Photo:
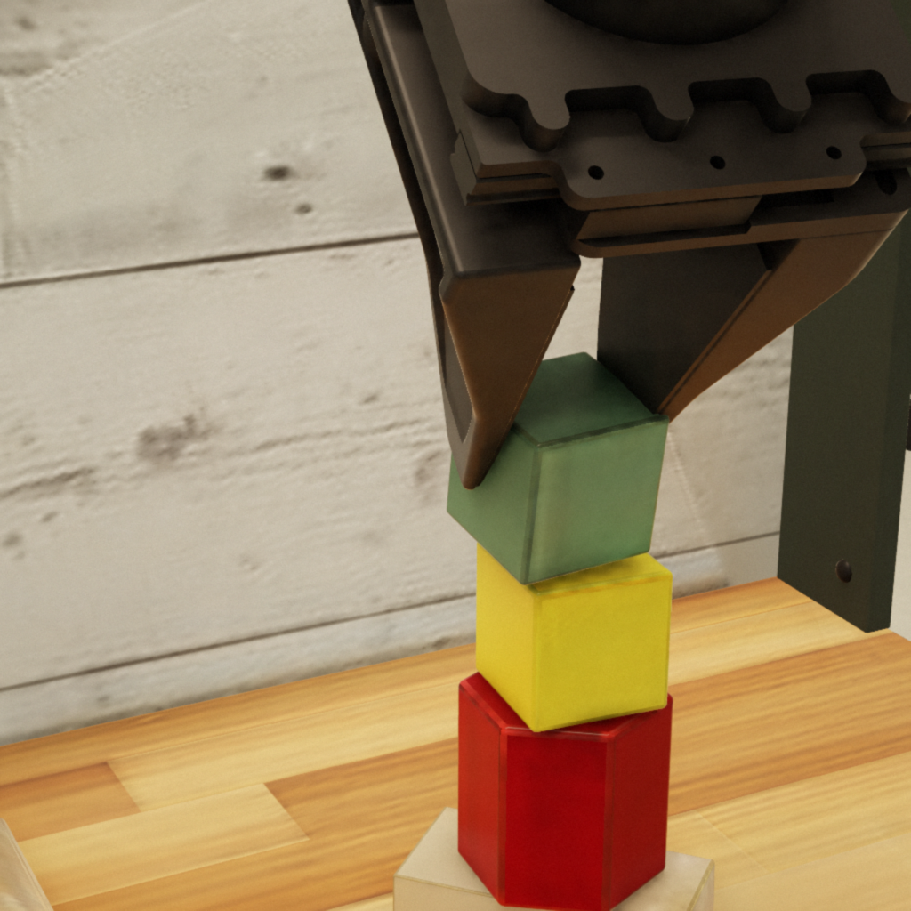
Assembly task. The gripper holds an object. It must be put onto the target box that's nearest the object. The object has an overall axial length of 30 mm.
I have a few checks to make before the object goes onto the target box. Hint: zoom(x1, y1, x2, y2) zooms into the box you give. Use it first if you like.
zoom(360, 240, 840, 720)
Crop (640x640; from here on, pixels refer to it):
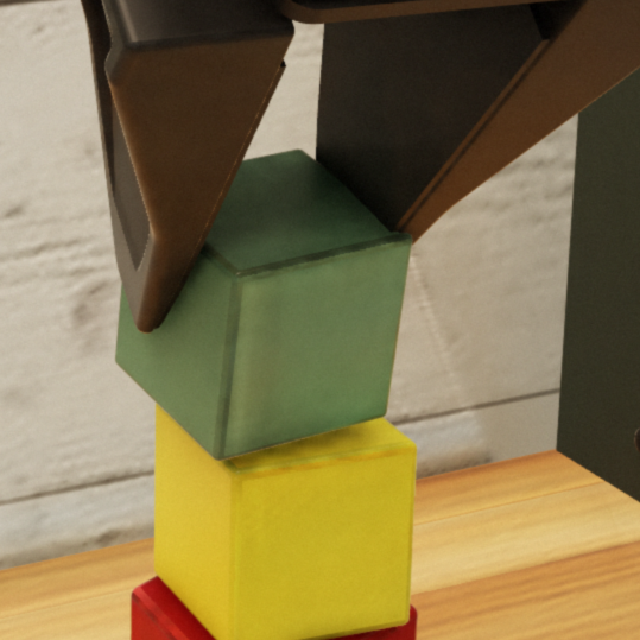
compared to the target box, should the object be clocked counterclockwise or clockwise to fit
clockwise
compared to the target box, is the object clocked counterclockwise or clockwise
counterclockwise
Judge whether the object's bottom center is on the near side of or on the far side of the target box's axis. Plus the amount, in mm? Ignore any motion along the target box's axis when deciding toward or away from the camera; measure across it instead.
1.1 mm to the near side
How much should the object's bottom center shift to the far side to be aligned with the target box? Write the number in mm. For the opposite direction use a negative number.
1.1
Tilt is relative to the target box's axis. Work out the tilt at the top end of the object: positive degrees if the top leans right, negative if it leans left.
+4.7°
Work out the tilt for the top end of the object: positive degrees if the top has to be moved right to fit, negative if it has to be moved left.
-4.7°
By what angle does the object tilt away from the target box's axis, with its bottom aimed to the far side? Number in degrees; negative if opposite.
9.3
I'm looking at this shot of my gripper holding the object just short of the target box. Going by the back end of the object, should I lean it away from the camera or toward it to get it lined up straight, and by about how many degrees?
Away from the camera, 9.3°
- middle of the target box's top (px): [285, 418]
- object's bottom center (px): [249, 391]
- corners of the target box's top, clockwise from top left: [155, 395], [331, 369], [420, 442], [234, 472]
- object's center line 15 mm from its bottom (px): [259, 301]
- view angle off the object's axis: 58.0°
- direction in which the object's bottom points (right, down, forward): [-0.08, 0.86, 0.50]
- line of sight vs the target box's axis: 66.7°
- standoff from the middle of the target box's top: 4.5 mm
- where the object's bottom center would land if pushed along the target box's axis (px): [248, 420]
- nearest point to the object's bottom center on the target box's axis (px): [286, 389]
